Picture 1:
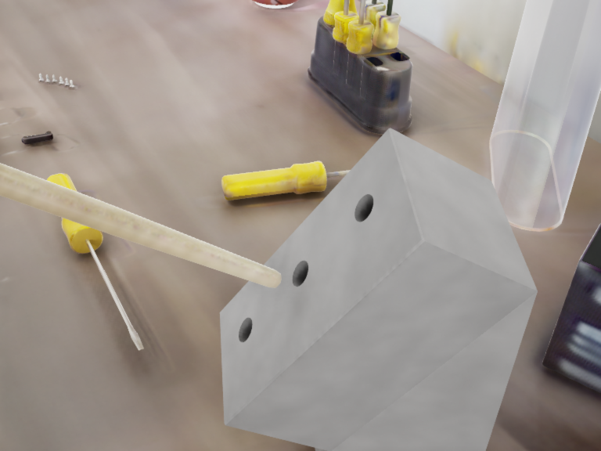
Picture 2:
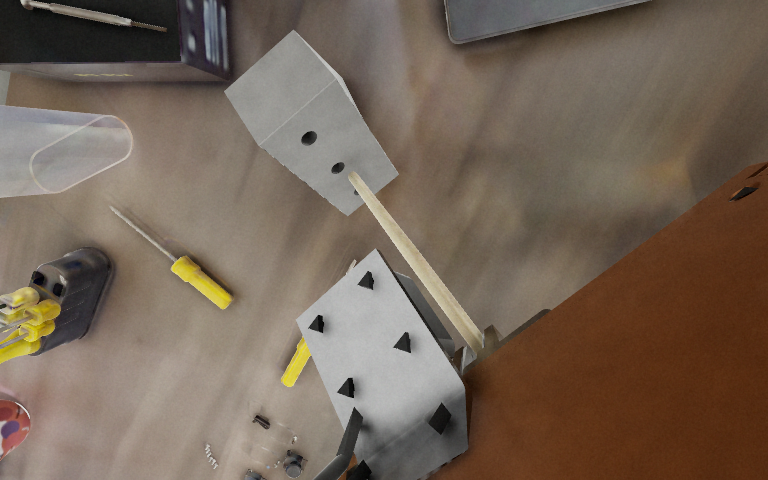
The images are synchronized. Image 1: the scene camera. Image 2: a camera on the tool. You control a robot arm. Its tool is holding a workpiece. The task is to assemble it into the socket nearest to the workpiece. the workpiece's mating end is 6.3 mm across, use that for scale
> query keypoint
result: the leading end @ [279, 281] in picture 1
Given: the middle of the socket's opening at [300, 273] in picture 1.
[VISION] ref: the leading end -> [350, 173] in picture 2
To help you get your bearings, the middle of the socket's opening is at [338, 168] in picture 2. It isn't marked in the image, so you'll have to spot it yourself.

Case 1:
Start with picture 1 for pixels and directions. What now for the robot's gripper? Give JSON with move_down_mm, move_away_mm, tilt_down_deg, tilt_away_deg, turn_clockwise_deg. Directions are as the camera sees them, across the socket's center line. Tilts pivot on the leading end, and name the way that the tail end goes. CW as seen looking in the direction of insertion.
{"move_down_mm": -4.4, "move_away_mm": 1.0, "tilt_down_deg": 0, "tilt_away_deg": 0, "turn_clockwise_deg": 0}
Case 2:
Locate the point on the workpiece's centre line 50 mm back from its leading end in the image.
[124, 224]
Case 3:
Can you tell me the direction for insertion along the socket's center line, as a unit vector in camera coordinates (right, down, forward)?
[0.82, 0.34, 0.47]
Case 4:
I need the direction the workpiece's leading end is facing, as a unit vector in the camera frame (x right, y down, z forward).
[0.82, 0.34, 0.46]
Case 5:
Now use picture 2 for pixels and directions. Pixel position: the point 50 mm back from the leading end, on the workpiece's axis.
[401, 240]
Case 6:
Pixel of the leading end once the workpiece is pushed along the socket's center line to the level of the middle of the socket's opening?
[345, 166]
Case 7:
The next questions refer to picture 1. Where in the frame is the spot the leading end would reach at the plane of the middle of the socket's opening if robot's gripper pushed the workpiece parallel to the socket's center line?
[296, 287]
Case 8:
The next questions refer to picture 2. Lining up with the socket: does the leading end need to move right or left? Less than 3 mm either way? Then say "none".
Left
